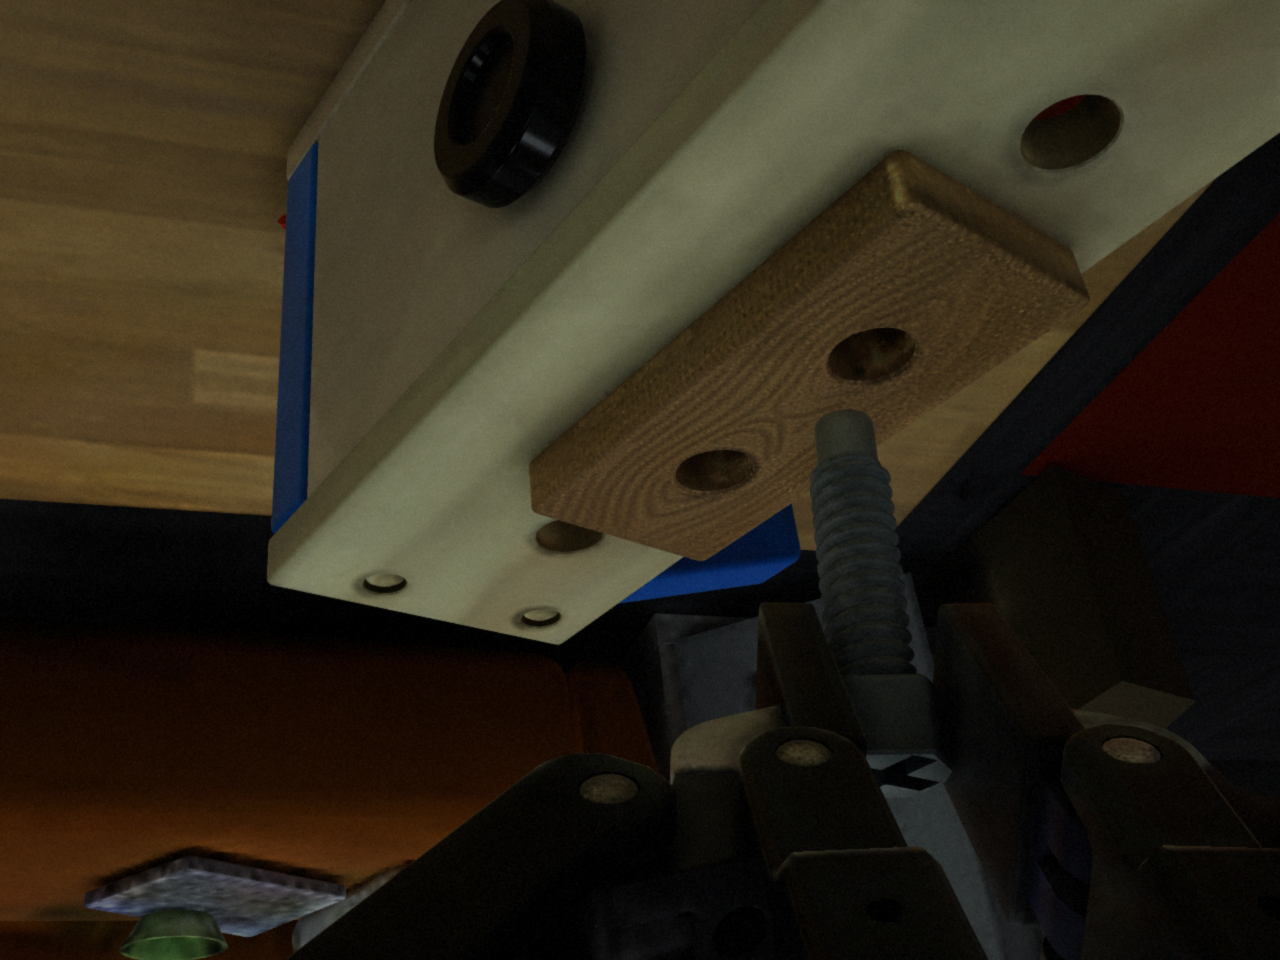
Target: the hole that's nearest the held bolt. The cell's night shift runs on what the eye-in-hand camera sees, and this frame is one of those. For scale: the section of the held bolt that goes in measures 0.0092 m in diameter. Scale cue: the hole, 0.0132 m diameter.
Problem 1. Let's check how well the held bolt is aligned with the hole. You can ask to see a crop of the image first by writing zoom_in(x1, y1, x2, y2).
zoom_in(580, 240, 1050, 710)
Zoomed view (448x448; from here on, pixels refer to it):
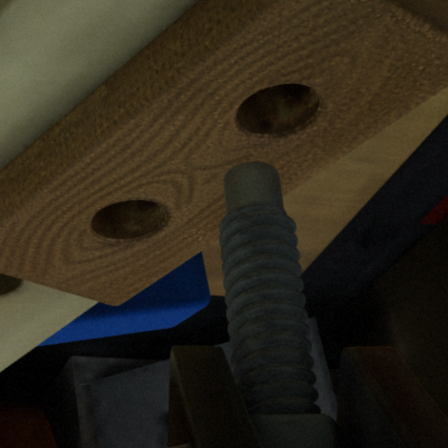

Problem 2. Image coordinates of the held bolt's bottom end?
[250, 175]

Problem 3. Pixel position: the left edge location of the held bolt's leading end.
[223, 180]

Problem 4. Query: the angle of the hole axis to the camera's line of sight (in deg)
54.9°

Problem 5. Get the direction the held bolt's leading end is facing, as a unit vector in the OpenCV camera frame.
[-0.01, -0.85, 0.53]

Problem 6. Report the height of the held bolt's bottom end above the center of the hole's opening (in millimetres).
13.2 mm

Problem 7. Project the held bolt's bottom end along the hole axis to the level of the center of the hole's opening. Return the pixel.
[234, 106]

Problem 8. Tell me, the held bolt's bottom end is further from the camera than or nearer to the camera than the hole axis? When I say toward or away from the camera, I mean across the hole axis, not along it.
Nearer

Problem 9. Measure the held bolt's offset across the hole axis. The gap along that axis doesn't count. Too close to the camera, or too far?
Too close.

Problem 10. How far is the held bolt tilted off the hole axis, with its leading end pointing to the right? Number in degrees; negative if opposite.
5.3

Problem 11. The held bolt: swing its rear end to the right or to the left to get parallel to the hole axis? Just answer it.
Right
